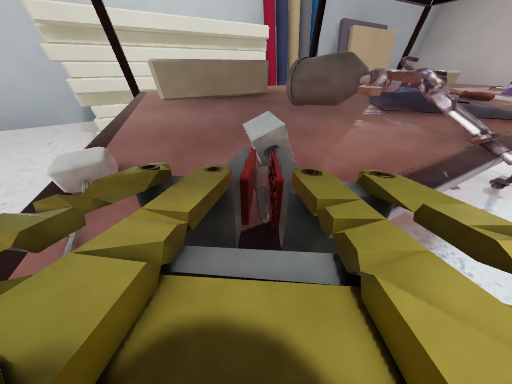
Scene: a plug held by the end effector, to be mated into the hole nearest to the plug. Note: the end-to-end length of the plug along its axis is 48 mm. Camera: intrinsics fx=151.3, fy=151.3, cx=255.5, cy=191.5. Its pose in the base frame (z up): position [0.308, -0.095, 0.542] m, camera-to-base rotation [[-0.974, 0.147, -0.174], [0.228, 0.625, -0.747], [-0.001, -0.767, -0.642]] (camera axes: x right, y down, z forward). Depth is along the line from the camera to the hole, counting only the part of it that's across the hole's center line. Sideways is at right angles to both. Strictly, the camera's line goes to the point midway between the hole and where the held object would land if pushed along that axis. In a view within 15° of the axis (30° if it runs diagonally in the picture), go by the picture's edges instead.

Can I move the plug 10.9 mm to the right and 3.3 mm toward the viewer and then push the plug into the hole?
No. Tilt the plug's back end 16.8 degrees to the right, pivoting on its leading end. Then make that move, and guide it straight in.
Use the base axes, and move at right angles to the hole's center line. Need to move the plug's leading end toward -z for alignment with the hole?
no
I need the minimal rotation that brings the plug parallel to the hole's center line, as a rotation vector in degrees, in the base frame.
[7, 0, 15]
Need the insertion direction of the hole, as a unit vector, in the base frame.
[0.00, -1.00, 0.00]
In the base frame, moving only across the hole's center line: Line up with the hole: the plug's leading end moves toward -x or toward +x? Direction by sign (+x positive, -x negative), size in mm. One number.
-7.7
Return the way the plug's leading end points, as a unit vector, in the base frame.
[-0.26, -0.96, 0.13]
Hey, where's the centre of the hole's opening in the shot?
(271, 151)
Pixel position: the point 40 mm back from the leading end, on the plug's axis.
(262, 204)
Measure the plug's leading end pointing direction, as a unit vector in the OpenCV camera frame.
[0.04, -0.73, 0.68]
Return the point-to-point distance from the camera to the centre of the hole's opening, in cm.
12.0 cm
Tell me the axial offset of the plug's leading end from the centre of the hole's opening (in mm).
2.8 mm
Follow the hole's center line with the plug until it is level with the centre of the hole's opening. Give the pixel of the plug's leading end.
(261, 162)
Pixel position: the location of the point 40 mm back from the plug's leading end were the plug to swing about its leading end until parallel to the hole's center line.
(280, 197)
